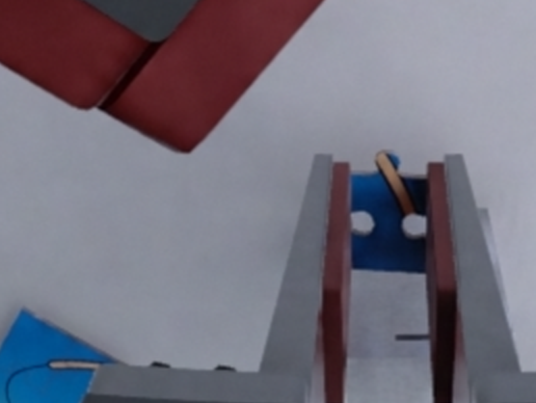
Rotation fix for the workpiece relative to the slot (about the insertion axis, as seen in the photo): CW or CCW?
CCW
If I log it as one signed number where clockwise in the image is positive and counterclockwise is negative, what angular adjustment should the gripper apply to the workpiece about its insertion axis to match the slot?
-8°
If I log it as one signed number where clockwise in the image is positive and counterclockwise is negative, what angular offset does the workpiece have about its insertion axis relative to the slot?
8°
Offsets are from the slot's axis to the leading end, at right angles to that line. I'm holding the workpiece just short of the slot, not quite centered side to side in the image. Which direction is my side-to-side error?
Leftward.
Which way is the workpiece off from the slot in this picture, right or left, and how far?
Left, 9.1 mm
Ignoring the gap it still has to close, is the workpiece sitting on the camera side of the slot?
No
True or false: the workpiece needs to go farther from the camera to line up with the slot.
False
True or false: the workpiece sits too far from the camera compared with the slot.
True
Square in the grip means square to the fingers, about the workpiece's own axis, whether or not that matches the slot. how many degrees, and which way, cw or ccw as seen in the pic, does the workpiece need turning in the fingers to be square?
7° ccw
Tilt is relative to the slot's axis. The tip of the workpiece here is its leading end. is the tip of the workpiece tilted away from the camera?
yes
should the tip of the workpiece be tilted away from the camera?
no
